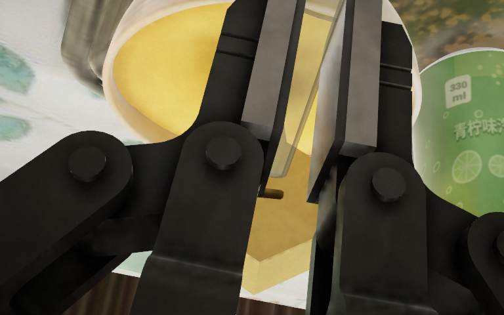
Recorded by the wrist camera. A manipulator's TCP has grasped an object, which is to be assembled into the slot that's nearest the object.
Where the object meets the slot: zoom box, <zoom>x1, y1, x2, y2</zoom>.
<zoom>200, 130, 300, 230</zoom>
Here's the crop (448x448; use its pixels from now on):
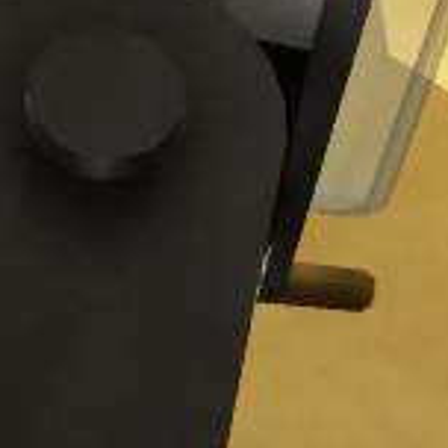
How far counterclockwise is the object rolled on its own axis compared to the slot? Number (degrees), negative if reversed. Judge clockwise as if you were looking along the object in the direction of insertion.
-12.5
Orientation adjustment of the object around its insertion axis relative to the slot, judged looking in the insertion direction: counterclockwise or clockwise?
counterclockwise
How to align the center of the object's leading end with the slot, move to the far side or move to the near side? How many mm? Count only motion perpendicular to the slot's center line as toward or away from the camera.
far side, 1.6 mm
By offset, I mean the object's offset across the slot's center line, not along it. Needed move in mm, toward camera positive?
-1.6 mm
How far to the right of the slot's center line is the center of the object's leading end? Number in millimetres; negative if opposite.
-0.2
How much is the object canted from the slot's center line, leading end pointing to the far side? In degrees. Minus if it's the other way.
1.2
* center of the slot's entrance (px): x=291, y=283
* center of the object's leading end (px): x=301, y=203
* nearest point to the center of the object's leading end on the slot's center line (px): x=307, y=182
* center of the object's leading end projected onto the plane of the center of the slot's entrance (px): x=286, y=303
